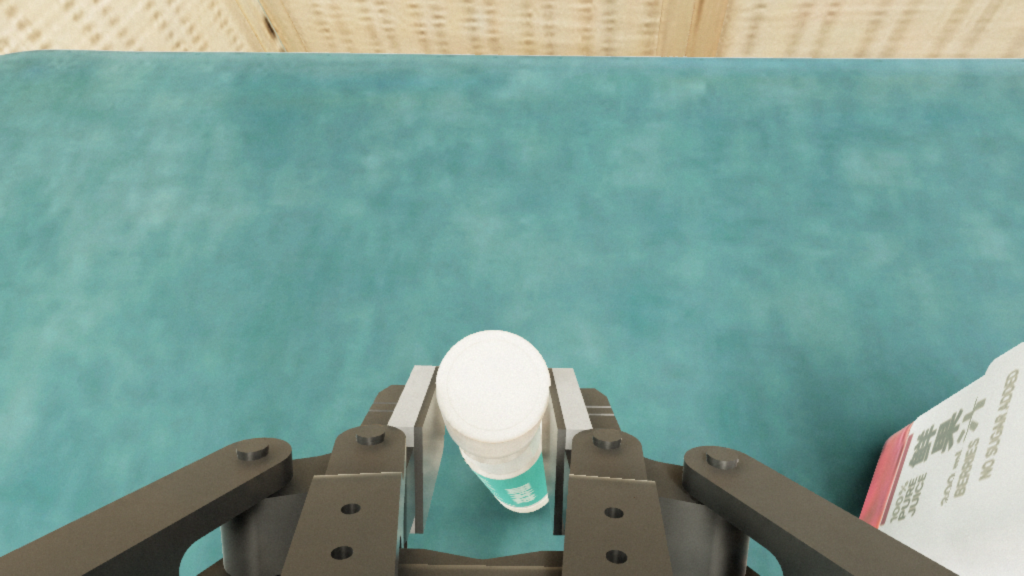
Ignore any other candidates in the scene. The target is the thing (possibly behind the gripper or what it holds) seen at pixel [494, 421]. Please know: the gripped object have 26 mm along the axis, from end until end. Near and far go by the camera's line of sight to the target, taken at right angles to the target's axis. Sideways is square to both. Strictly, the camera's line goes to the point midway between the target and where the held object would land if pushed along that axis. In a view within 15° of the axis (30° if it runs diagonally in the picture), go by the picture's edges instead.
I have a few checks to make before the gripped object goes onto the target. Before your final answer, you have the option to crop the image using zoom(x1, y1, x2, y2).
zoom(430, 340, 610, 520)
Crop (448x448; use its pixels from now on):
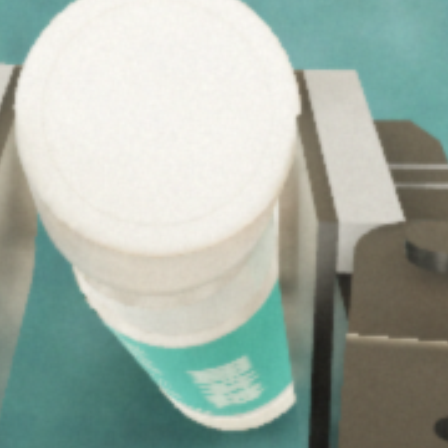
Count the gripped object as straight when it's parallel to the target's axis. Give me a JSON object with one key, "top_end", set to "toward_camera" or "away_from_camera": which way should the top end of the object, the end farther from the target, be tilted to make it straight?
{"top_end": "away_from_camera"}
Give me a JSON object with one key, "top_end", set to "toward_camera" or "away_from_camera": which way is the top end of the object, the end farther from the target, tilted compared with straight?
{"top_end": "toward_camera"}
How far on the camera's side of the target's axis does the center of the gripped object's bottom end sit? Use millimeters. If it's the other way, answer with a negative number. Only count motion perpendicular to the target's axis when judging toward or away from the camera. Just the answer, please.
-1.6
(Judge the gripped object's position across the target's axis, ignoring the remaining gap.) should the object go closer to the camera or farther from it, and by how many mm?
closer to the camera, 1.6 mm
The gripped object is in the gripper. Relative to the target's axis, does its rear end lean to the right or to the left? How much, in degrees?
right, 5.5°
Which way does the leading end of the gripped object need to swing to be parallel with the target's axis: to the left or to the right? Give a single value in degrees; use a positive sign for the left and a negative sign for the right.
-5.5
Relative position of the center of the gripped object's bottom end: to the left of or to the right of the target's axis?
right
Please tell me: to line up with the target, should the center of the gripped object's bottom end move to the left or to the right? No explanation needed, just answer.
left
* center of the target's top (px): (160, 202)
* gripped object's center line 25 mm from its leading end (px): (157, 112)
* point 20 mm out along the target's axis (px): (130, 146)
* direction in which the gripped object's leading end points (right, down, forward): [-0.03, 0.38, 0.93]
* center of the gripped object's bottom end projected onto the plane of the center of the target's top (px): (162, 184)
